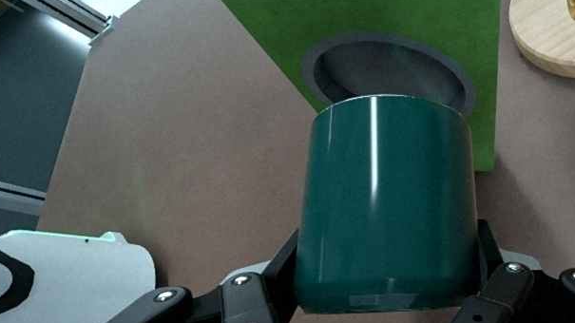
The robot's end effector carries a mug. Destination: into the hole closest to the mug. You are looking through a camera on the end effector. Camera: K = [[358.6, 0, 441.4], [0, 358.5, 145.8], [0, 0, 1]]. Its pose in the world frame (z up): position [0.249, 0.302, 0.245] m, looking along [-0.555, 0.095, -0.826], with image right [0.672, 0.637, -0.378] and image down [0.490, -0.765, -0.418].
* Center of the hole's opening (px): (390, 92)
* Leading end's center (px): (393, 136)
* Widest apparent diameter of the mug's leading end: 160 px
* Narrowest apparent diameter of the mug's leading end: 73 px
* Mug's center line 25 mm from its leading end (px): (392, 188)
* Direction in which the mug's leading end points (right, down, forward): [-0.04, -0.90, 0.43]
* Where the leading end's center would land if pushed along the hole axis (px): (402, 88)
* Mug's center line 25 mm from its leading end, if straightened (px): (383, 188)
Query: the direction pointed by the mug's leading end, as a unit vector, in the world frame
[-0.71, 0.70, 0.04]
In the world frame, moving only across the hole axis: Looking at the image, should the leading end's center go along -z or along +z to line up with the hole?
-z
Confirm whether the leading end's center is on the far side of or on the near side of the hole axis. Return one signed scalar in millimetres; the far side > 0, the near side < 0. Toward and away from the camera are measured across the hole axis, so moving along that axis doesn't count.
-6.0
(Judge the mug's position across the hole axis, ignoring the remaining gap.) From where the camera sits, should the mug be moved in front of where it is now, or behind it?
behind
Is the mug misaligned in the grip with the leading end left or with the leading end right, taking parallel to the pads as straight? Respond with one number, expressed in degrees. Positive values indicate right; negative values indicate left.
0
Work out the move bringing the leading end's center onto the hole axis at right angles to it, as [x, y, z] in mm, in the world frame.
[-6.2, -4.6, -2.0]
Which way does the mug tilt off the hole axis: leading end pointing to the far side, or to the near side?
Far side
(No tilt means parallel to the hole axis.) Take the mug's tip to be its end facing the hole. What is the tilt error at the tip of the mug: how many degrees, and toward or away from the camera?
3° away from the camera
